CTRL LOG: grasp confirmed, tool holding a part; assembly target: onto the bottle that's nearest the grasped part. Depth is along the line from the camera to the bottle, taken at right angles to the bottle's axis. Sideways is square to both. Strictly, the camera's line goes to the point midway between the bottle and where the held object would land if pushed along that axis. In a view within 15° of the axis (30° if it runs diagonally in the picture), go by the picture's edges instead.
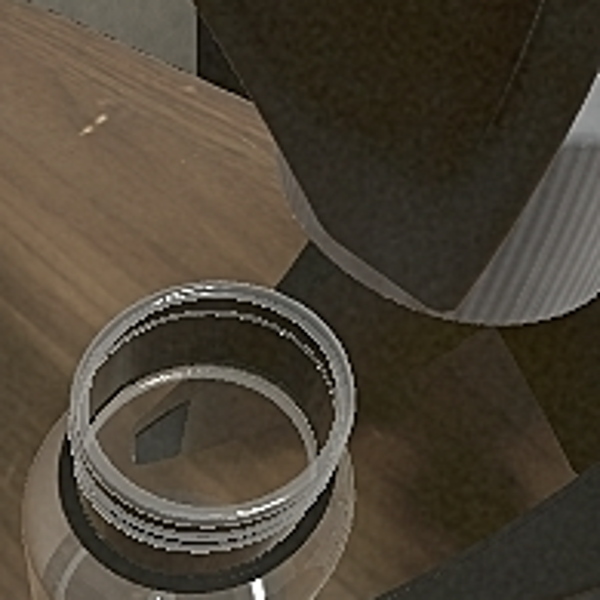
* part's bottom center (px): (471, 161)
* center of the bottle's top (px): (216, 388)
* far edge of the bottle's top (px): (261, 282)
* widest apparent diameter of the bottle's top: 287 px
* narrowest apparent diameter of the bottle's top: 241 px
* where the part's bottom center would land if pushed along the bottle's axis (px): (399, 358)
